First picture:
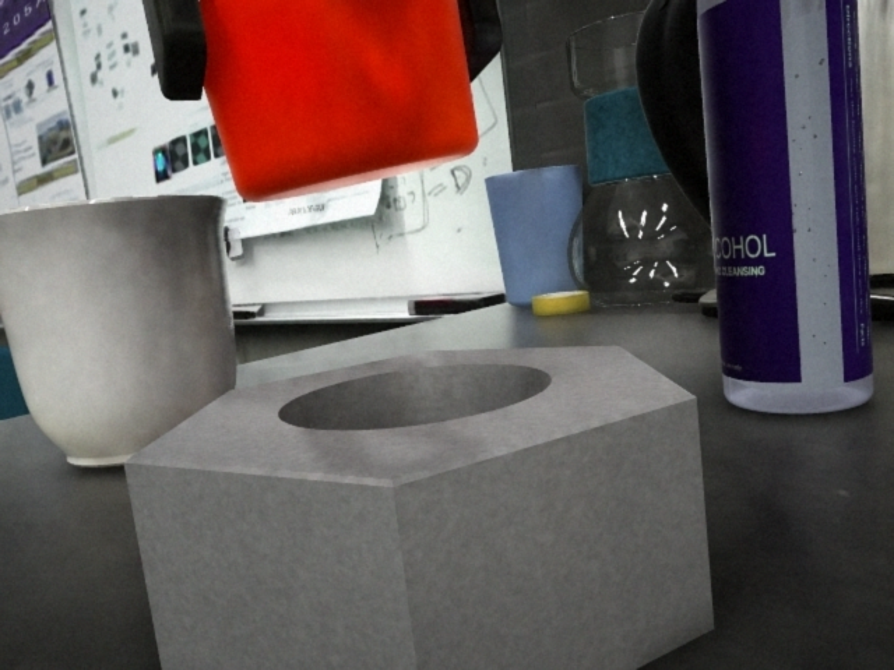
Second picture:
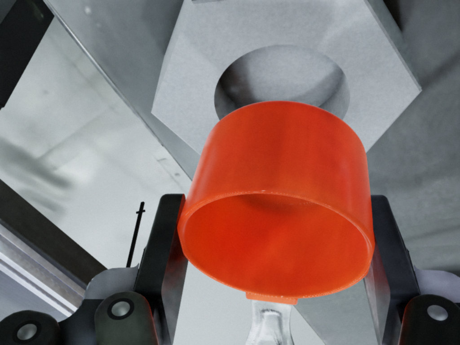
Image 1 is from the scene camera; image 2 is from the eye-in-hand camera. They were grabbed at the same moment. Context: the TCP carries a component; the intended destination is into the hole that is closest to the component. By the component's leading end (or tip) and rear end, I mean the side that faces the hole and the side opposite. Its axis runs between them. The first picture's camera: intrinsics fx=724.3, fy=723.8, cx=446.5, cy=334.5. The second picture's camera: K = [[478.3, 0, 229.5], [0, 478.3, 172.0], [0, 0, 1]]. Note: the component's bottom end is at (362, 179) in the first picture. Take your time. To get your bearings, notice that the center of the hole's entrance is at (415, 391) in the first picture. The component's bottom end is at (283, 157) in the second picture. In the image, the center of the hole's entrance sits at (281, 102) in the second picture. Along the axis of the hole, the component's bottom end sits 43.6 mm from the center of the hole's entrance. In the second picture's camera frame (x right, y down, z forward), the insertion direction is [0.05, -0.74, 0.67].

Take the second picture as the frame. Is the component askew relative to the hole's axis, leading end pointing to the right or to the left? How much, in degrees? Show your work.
Leading end at (283, 157)
30 mm back along its center line: (274, 236)
If it were straight, that would be at (287, 236)
The difference has a component of 12.4 px to the left
At about 3.63 px/mm, that's 12.4 / 3.63 = 3.4 mm
Its rear end leans asin(3.4 / 30) = 7° that way, so its leading end points to the right
=> Right, 7°

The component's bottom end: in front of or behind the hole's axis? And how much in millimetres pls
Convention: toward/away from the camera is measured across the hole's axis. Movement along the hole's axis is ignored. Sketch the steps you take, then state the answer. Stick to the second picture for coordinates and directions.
The second picture: leading end at (283, 157), hole at (281, 102)
The first picture: leading end at (362, 179), hole at (415, 391)
Let g be the gap along the axis, d the offset away from the second picture's camera, and s the offset to the right in the second picture
s ≈ 0.2 mm
In the second picture it looks 17.3 mm out along the axis: 0.64 g + 0.77 d = 17.3
In the first picture it looks 45.3 mm out along the axis: 0.98 g - 0.18 d + 0.08 s = 45.3
Solving: g = 43.7 mm, d = -13.8 mm
=> In front, 13.8 mm

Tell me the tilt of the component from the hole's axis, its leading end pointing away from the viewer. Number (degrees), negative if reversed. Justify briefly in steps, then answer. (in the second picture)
If it were straight, the component would be seen about 46° from end-on
It's seen about 47° from end-on
Its rear end leans 47 - 46 = 1° away from the viewer, so its leading end points toward the viewer
=> -1
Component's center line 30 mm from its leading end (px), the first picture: (327, 30)
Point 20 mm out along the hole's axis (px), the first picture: (402, 292)
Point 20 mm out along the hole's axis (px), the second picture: (282, 137)
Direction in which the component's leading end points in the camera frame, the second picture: [0.16, -0.75, 0.64]
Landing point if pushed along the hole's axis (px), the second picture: (280, 74)
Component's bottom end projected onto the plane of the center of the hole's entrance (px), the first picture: (389, 383)
